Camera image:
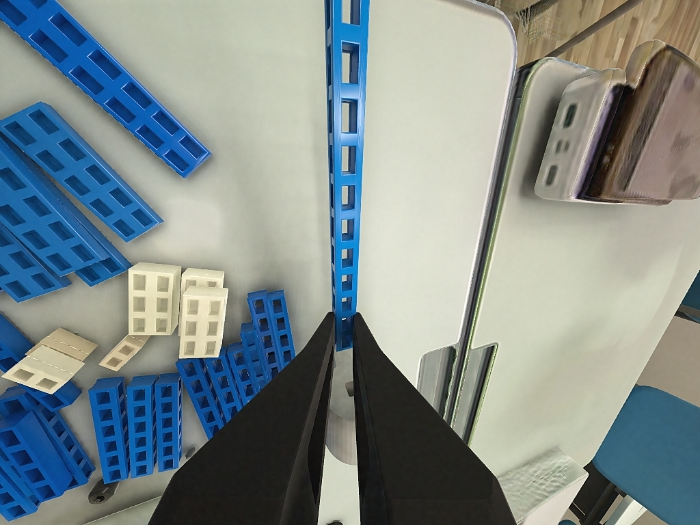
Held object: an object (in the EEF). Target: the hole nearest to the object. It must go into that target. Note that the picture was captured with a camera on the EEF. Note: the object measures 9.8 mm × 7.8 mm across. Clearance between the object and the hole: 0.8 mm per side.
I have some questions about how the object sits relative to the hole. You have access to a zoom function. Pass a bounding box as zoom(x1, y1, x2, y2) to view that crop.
zoom(320, 270, 480, 430)
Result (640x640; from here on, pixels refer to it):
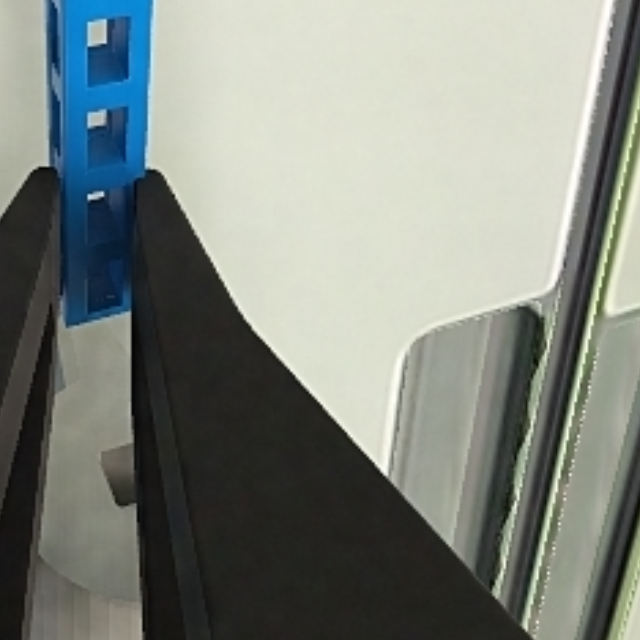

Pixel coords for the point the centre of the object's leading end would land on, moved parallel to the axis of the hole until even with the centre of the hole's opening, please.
[94, 469]

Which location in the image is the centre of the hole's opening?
[144, 468]

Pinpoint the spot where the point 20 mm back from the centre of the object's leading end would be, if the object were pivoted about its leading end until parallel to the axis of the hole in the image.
[96, 161]

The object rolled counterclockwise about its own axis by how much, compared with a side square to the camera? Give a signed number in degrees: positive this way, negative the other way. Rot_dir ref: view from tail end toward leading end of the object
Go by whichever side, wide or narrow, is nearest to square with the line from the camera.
18

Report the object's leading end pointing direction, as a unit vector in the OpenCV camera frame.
[-0.02, 0.87, 0.49]

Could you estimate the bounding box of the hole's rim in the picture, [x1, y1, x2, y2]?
[96, 432, 195, 508]

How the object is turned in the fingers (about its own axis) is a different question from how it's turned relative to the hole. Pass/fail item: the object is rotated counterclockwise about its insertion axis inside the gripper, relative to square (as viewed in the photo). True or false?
True

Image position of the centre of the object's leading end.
[95, 296]

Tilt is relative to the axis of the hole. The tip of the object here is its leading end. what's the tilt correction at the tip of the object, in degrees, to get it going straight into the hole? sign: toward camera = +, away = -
+10°

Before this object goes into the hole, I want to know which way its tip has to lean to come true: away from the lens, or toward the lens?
Toward the lens

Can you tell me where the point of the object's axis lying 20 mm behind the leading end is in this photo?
[96, 179]

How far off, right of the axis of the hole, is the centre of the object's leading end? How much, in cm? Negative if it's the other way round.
-0.71

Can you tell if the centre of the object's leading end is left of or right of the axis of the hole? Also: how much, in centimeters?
0.71 cm left

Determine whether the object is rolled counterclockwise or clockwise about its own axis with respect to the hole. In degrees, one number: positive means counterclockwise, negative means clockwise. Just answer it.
-1

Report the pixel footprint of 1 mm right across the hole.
7.1

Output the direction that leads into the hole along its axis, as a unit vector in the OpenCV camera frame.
[-0.01, 0.94, 0.33]

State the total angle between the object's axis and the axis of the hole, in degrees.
10
